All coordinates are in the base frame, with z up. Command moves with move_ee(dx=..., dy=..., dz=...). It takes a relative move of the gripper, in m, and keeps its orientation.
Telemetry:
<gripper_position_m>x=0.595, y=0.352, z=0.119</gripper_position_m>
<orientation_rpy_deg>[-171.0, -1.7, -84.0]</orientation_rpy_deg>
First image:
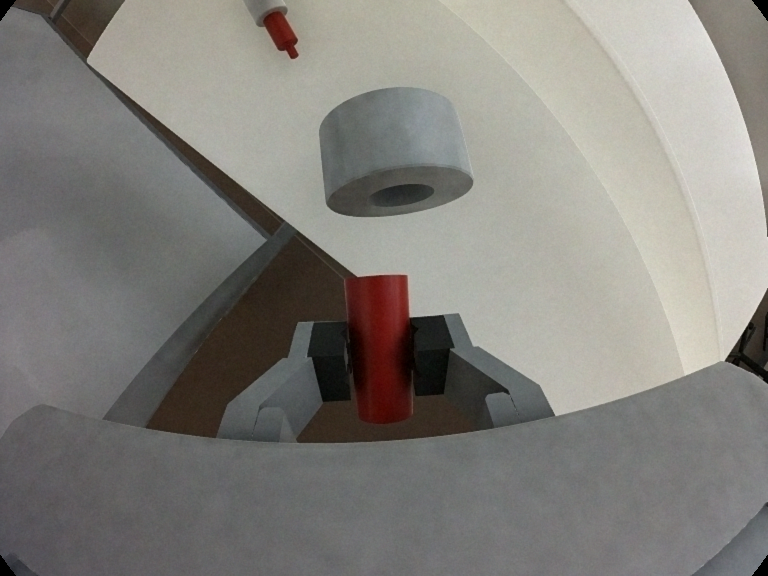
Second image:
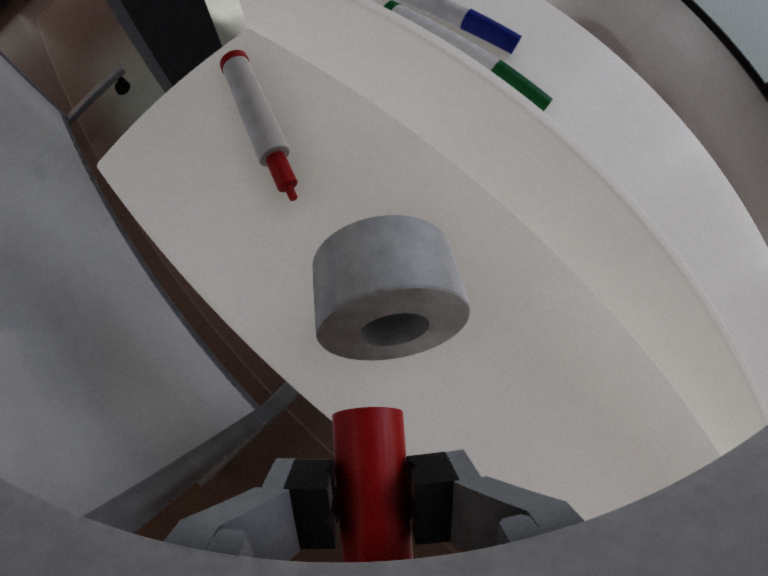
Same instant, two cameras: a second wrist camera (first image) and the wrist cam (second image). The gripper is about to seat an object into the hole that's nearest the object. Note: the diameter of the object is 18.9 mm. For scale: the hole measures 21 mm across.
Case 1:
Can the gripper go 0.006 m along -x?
move_ee(dx=-0.006, dy=0.000, dz=0.000)
